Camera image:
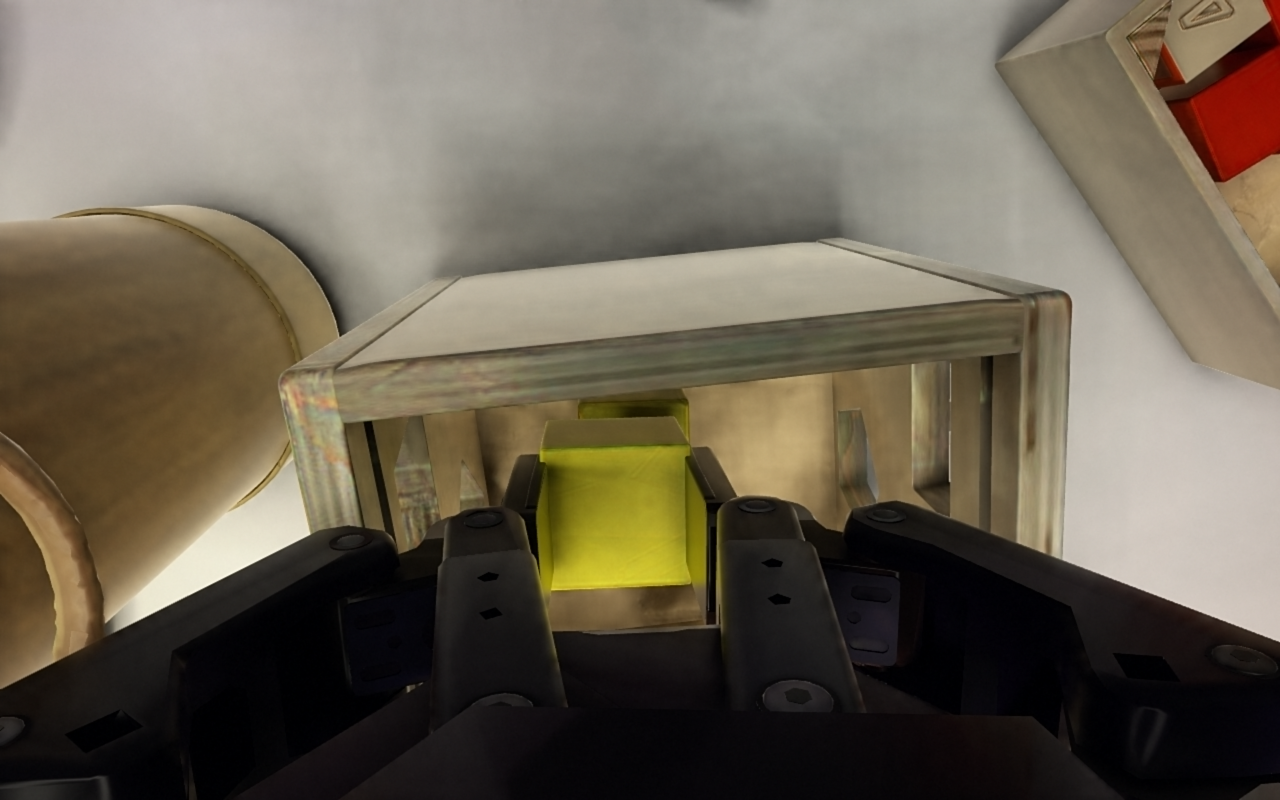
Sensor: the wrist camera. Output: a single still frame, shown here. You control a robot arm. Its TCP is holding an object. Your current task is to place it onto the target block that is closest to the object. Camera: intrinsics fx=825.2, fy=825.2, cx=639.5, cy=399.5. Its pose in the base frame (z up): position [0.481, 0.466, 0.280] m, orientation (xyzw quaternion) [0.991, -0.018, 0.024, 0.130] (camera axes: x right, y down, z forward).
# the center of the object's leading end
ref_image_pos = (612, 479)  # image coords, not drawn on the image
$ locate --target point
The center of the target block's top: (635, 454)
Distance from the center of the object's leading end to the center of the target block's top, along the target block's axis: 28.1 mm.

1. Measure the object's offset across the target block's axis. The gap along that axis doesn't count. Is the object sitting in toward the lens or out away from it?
in
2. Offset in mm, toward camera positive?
4.2 mm
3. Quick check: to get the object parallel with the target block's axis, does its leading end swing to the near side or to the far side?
Near side
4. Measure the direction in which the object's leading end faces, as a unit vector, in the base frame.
[-0.02, -0.08, -1.00]
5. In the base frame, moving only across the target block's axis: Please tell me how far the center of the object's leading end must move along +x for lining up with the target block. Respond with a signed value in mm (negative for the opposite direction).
6.5
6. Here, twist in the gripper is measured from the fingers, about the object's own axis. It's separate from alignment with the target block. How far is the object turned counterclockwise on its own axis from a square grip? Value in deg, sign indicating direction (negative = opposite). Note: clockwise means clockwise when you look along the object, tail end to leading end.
0
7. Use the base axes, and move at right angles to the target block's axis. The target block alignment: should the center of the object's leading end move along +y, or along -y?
-y
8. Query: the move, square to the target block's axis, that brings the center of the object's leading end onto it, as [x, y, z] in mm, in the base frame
[6.5, -3.8, 0.0]
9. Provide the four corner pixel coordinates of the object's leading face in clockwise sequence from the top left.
(545, 419), (675, 415), (676, 537), (550, 542)
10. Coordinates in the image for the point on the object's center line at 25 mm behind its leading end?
(616, 513)
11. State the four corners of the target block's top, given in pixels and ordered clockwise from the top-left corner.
(577, 404), (689, 399), (691, 503), (582, 508)
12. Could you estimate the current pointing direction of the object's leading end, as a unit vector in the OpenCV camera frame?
[-0.07, -0.18, 0.98]
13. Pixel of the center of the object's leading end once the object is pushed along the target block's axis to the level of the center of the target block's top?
(610, 442)
